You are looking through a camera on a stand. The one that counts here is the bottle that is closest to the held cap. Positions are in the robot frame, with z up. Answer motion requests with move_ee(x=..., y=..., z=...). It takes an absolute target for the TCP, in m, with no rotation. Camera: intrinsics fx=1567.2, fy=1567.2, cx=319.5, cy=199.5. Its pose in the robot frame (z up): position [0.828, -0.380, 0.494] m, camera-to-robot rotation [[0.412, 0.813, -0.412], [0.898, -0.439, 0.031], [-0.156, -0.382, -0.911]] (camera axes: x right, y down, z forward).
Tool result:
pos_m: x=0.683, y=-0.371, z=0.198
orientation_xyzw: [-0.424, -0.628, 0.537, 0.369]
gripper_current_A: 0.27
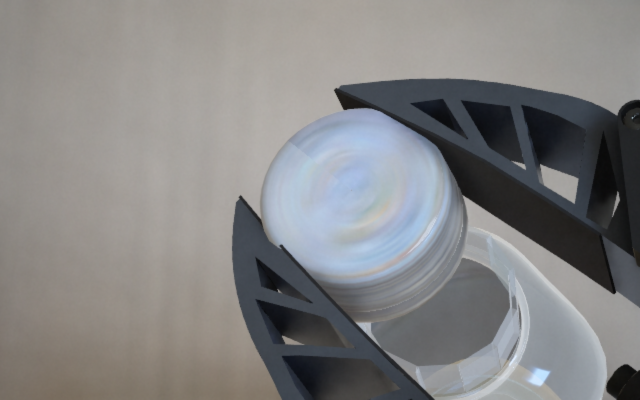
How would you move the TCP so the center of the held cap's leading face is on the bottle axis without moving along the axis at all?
move_ee(x=0.698, y=-0.365, z=0.198)
